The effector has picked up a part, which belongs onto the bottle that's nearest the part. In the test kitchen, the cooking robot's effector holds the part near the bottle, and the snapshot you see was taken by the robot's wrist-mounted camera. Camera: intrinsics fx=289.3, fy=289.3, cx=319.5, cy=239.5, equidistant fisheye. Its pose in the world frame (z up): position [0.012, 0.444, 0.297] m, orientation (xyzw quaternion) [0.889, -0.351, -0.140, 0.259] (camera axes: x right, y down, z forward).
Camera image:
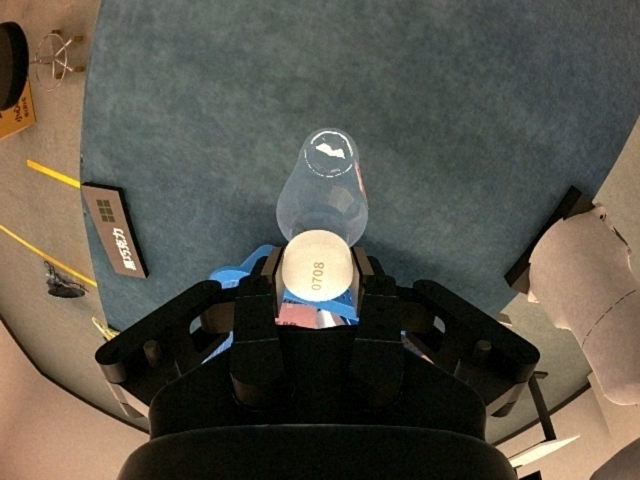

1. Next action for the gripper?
Swing the part's back end 4.2° to the left and 2.6° further from the camera, pivoting on its leading end. Move the part 4.6 mm nearer to the camera. Then push it straight on.
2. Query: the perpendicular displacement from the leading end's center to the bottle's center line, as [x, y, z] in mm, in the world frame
[3.2, 3.3, 0.0]
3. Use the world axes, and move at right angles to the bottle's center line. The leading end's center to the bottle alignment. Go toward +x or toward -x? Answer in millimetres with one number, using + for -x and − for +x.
-3.2
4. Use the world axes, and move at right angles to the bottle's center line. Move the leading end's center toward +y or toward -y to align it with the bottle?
+y
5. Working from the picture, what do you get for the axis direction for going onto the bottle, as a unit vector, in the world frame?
[0.00, 0.00, -1.00]
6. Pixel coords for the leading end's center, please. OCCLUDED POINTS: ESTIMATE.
(317, 257)
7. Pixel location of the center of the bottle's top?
(318, 246)
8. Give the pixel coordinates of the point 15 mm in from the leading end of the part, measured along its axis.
(317, 274)
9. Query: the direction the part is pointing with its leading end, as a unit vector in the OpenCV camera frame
[-0.01, -0.53, 0.85]
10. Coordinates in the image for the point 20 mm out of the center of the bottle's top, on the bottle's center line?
(315, 269)
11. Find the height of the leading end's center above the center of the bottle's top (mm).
4.2 mm
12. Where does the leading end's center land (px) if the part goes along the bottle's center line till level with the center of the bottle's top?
(318, 252)
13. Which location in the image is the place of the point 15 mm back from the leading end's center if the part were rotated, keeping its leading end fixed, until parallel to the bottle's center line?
(315, 275)
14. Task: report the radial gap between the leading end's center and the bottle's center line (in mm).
4.6 mm
